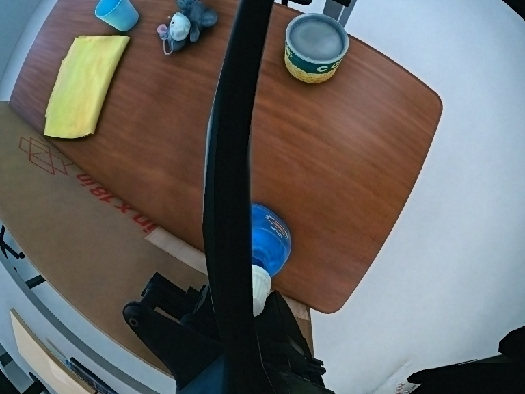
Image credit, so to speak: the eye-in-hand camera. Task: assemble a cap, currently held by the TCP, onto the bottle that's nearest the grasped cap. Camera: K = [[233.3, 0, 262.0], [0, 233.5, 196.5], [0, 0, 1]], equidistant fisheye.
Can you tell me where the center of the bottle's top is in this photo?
[253, 268]
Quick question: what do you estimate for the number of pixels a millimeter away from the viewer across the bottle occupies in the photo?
1.2
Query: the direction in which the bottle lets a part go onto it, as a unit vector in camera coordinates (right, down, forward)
[0.06, -0.11, 0.99]
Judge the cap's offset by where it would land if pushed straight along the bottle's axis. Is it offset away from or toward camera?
Toward
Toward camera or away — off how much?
1.9 mm toward the camera.
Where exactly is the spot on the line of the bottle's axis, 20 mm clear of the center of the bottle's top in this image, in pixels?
[249, 280]
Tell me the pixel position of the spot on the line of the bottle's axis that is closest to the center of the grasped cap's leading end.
[249, 281]
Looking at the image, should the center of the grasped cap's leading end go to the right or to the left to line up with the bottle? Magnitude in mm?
Left, 0.3 mm
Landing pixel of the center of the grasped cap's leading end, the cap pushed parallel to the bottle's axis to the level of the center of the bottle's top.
[254, 266]
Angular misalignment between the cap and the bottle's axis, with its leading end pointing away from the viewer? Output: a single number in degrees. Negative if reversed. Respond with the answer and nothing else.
-15
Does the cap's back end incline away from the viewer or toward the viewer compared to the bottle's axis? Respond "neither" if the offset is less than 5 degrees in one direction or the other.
Away
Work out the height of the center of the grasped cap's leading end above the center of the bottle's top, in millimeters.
21.8 mm
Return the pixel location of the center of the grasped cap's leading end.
[250, 279]
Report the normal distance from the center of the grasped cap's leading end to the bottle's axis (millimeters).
1.9 mm
